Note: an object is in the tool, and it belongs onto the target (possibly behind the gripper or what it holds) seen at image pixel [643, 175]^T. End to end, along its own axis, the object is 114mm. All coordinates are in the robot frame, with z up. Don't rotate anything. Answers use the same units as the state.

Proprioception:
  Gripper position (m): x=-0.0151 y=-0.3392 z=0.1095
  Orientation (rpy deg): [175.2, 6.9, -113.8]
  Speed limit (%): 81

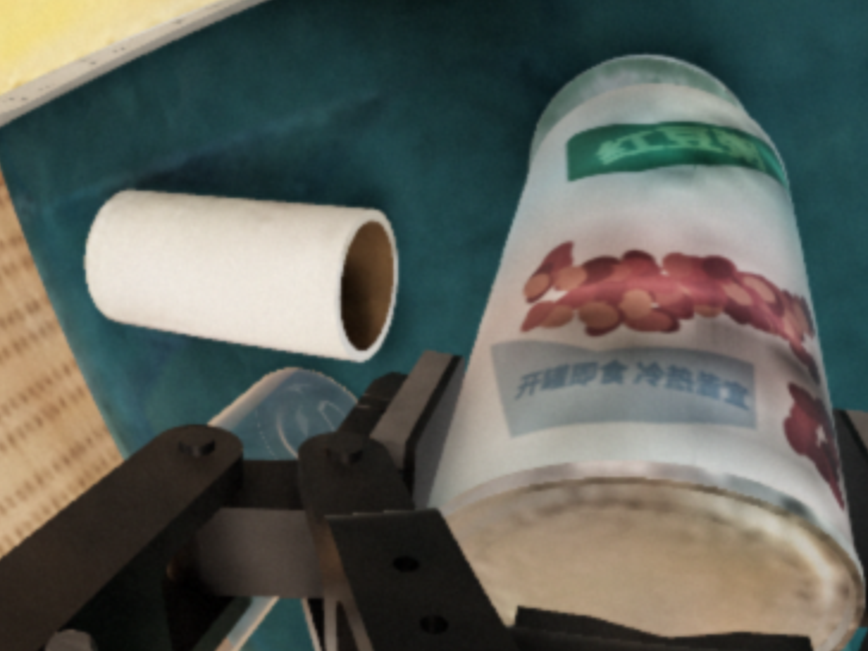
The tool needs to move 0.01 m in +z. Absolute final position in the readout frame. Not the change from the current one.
x=-0.0151 y=-0.3392 z=0.1195
